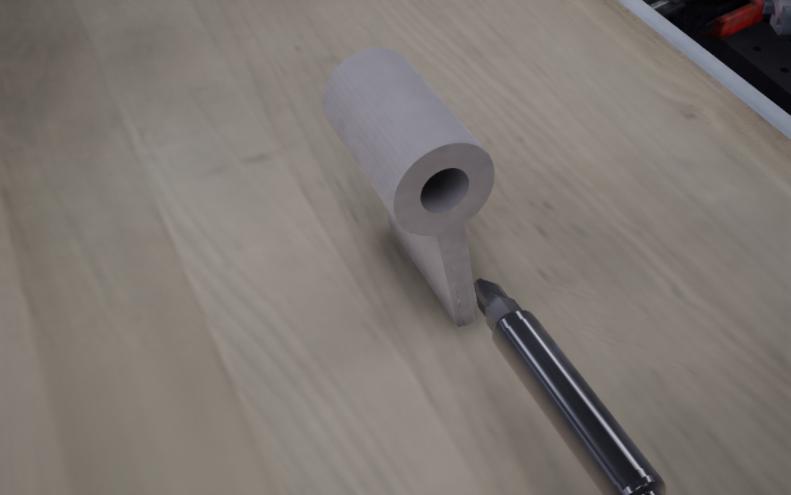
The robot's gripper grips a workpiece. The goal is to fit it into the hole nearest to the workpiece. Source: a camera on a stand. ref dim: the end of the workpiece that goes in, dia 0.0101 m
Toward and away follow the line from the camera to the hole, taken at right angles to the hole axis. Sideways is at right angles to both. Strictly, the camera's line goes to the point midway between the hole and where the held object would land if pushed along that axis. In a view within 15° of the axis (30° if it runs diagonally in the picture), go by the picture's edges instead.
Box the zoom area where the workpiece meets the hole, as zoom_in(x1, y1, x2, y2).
zoom_in(290, 130, 600, 440)
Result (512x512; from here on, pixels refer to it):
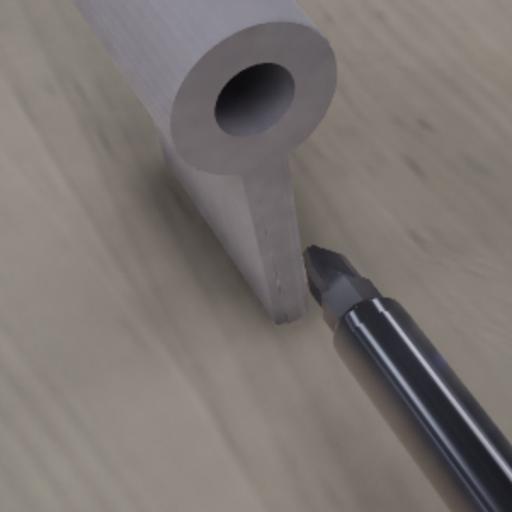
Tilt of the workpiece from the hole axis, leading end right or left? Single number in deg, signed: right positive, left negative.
-0.3
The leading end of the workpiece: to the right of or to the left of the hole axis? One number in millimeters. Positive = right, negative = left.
-6.3
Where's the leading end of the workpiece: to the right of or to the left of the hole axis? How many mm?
left, 6.3 mm
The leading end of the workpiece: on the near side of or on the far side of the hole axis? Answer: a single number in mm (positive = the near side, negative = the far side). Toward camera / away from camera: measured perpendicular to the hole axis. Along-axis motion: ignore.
-0.3
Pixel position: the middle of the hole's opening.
x=255, y=100
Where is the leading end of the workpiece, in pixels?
x=310, y=251
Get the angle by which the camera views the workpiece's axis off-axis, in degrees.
50.0°
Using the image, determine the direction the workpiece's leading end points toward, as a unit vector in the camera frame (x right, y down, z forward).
[-0.41, -0.59, 0.70]
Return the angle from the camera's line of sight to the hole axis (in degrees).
44.9°
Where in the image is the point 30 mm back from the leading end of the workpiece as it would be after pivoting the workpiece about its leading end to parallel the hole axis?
x=428, y=410
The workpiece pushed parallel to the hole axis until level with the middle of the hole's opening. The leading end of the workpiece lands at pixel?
x=220, y=128
